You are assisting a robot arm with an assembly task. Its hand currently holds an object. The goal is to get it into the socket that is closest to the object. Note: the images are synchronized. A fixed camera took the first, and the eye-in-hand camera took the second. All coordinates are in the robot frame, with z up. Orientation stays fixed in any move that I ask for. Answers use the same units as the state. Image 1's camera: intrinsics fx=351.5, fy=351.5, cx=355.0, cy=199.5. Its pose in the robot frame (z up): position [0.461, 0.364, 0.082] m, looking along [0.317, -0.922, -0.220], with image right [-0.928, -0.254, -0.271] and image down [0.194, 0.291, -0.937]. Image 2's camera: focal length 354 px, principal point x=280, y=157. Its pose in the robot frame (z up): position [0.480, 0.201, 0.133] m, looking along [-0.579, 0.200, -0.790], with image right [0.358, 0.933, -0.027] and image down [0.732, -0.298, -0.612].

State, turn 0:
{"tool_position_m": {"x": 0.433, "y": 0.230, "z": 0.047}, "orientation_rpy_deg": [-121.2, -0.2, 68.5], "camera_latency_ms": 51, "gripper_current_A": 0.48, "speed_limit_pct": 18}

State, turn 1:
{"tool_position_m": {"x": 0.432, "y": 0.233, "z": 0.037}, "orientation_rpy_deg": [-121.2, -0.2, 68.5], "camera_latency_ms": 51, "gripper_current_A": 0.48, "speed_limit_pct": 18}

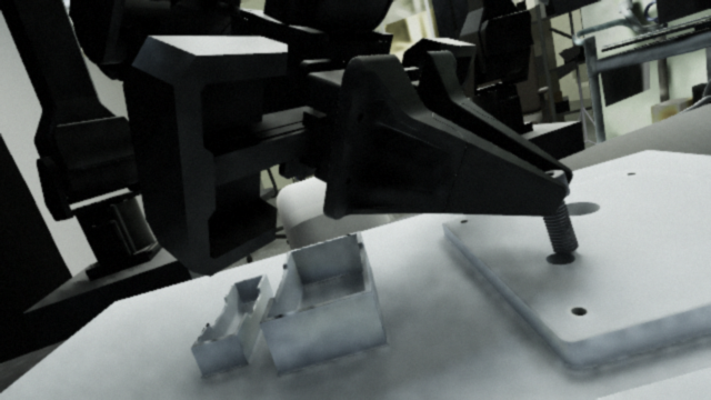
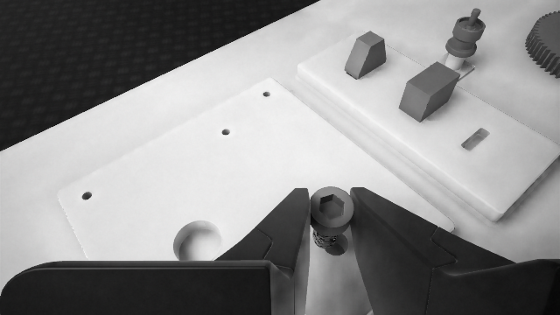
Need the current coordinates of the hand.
{"x": 0.432, "y": 0.233, "z": 0.037}

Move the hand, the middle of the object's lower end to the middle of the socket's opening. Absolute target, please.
{"x": 0.435, "y": 0.236, "z": 0.035}

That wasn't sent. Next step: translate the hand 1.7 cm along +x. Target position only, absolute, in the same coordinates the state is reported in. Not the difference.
{"x": 0.449, "y": 0.233, "z": 0.037}

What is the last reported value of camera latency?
51 ms
